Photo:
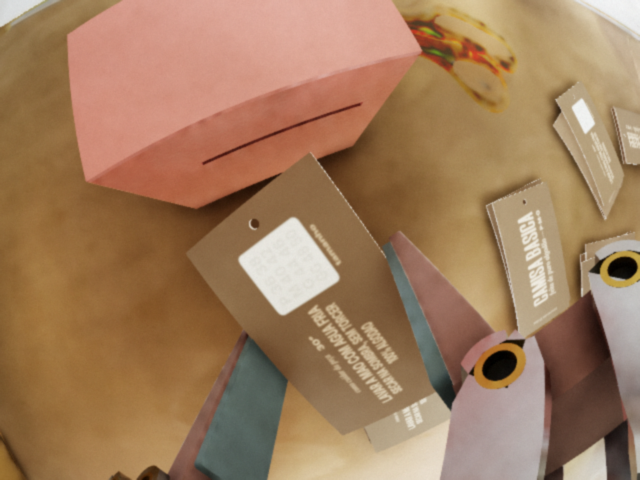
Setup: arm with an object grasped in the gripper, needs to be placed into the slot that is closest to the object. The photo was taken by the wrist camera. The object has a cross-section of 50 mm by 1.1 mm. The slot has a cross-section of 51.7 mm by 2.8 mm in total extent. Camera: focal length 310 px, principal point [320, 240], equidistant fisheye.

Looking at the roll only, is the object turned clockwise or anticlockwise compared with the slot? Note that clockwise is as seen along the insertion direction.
Anticlockwise
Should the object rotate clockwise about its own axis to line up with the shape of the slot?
Yes
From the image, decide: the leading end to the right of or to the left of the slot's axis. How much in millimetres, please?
Left, 19.2 mm
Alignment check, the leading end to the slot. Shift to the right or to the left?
Right
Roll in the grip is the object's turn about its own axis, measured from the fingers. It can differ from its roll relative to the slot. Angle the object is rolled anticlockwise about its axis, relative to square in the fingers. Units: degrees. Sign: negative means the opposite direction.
-1
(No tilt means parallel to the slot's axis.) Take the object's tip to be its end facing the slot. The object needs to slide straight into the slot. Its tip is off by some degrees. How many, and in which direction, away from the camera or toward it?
2 degrees, toward the camera.
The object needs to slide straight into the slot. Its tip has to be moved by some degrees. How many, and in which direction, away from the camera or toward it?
2 degrees, away from the camera.
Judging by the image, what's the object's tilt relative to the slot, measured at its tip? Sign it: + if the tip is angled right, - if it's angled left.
-14°
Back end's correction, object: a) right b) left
b
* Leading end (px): [241, 205]
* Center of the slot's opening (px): [282, 130]
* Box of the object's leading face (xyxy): [185, 151, 310, 253]
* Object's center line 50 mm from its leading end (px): [342, 337]
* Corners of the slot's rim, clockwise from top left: [200, 163], [362, 101], [361, 105], [203, 165]
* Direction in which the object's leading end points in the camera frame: [-0.59, -0.80, -0.10]
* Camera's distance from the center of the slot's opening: 9.3 cm
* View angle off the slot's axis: 72°
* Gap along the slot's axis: 16.2 mm
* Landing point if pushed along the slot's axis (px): [222, 155]
